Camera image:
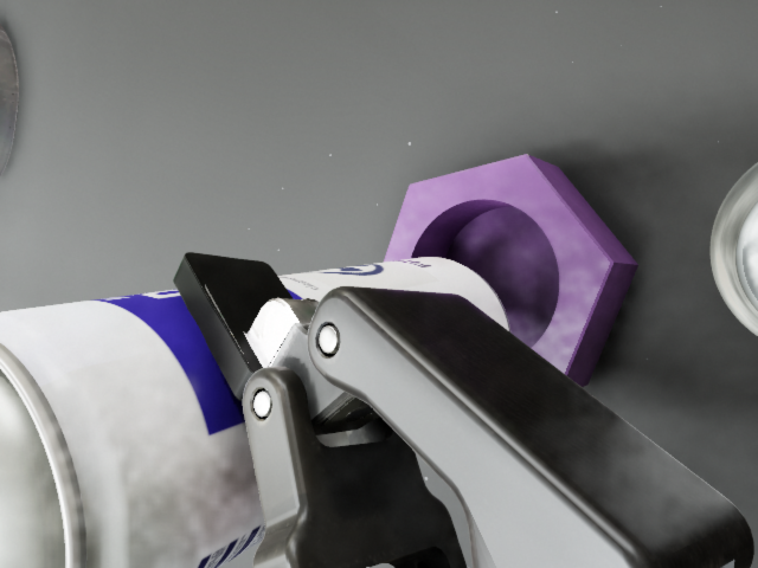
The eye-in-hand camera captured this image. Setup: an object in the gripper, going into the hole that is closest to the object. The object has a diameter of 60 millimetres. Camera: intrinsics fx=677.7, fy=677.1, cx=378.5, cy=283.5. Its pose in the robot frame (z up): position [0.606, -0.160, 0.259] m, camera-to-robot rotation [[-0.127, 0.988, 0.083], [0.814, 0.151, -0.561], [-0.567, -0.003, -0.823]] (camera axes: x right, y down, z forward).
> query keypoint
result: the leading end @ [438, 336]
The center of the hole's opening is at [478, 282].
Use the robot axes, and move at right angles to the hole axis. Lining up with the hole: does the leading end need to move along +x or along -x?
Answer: -x

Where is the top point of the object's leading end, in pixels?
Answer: [430, 259]

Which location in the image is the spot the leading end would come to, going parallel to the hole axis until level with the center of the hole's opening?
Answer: [446, 335]

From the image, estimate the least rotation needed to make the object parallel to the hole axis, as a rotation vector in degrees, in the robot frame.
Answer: [3, -5, 0]

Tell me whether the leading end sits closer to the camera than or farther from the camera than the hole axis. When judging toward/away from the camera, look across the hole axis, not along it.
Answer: farther

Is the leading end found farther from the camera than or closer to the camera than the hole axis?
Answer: farther

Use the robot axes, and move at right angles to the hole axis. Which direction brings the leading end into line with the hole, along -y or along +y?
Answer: +y

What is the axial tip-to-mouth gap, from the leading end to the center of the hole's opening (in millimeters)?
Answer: 6.2 mm

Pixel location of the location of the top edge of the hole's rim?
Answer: [472, 200]

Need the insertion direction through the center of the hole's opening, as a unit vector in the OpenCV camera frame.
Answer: [0.57, 0.00, 0.82]

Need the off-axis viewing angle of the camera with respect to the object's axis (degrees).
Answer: 29°

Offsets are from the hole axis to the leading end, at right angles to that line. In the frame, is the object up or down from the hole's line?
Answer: It's down from the line in the frame.

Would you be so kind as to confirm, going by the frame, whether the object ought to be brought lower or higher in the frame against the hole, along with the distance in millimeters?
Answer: Higher, 18.9 mm

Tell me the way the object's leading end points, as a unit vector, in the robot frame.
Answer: [-0.09, -0.05, -0.99]

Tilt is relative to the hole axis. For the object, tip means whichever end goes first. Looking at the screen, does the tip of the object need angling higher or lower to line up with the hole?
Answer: Lower

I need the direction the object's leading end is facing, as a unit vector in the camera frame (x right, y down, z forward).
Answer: [0.53, -0.10, 0.84]

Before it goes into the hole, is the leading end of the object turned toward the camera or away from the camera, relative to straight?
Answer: away

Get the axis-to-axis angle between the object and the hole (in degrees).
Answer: 6°
